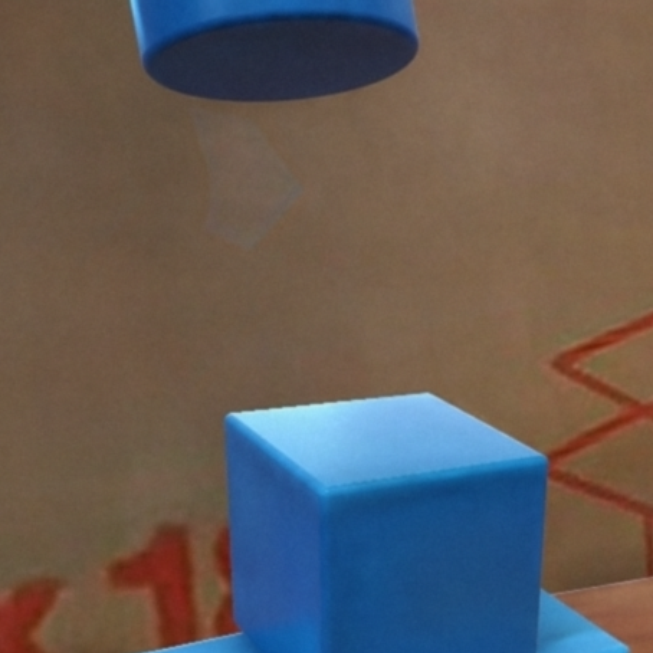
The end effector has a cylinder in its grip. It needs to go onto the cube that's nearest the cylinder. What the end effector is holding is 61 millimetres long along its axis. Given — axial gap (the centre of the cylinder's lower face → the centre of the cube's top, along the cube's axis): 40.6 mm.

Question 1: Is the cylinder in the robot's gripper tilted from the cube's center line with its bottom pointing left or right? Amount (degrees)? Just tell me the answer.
right, 9°

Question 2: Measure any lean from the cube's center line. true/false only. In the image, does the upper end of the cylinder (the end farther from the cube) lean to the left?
true

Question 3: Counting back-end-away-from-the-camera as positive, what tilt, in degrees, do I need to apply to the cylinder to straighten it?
-19 degrees

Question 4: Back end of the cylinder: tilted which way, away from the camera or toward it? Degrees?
Away from the camera, 19°

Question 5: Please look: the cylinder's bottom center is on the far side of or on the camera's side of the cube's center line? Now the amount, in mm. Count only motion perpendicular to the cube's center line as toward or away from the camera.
far side, 5.9 mm

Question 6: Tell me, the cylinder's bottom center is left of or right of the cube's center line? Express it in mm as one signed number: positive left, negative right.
+10.7

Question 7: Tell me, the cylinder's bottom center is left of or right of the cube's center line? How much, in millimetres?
left, 10.7 mm

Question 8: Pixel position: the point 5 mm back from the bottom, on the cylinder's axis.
(277, 17)

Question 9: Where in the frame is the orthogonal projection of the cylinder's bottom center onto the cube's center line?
(386, 74)

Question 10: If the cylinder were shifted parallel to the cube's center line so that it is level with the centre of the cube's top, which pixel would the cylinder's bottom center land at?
(293, 418)

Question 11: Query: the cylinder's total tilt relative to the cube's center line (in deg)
21°
